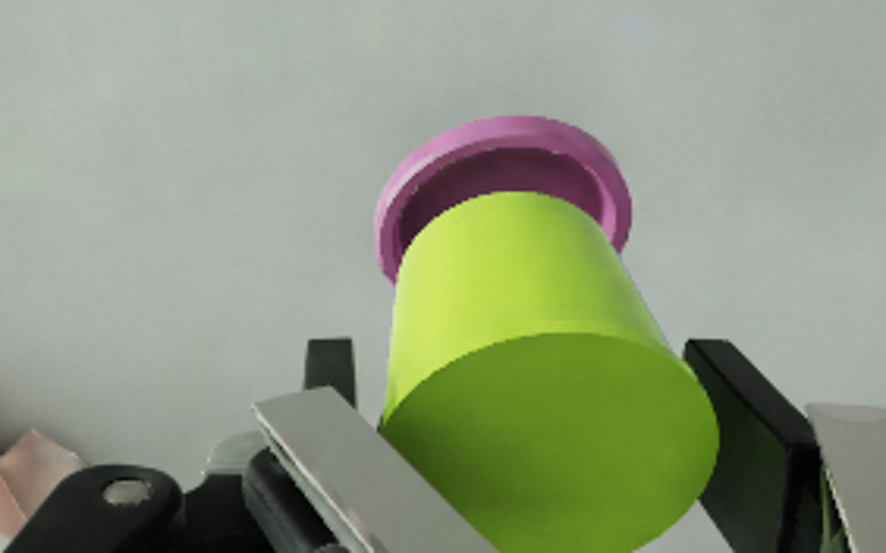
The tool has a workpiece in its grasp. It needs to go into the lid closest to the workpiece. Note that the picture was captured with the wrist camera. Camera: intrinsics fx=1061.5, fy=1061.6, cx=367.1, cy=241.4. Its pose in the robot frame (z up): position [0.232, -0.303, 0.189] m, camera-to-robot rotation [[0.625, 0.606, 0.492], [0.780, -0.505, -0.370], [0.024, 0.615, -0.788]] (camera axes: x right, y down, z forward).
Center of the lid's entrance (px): (502, 234)
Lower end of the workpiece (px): (505, 277)
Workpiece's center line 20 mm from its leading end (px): (525, 346)
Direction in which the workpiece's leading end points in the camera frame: [-0.04, -0.51, 0.86]
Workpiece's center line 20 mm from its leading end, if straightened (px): (521, 358)
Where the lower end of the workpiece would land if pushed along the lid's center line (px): (489, 198)
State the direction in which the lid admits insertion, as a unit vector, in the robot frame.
[0.00, 0.00, -1.00]
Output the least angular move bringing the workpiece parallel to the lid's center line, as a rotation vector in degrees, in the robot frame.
[5, 5, 0]
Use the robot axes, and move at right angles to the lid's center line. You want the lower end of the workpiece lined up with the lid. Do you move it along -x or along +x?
+x
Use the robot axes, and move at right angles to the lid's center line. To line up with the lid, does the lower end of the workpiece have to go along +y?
No
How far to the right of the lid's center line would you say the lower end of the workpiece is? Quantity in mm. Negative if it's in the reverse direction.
-1.1
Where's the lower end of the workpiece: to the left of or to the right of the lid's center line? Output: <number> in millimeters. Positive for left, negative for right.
1.1
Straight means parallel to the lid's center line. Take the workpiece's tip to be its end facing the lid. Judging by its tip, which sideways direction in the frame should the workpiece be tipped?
Right
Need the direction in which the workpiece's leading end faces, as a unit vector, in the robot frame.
[0.08, -0.09, -0.99]
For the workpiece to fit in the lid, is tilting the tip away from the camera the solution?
No
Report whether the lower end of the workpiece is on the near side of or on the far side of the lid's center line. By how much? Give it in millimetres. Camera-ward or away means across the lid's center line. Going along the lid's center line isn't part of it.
9.3 mm to the near side
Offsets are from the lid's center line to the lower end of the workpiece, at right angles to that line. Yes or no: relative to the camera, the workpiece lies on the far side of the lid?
No
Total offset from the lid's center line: 9.4 mm
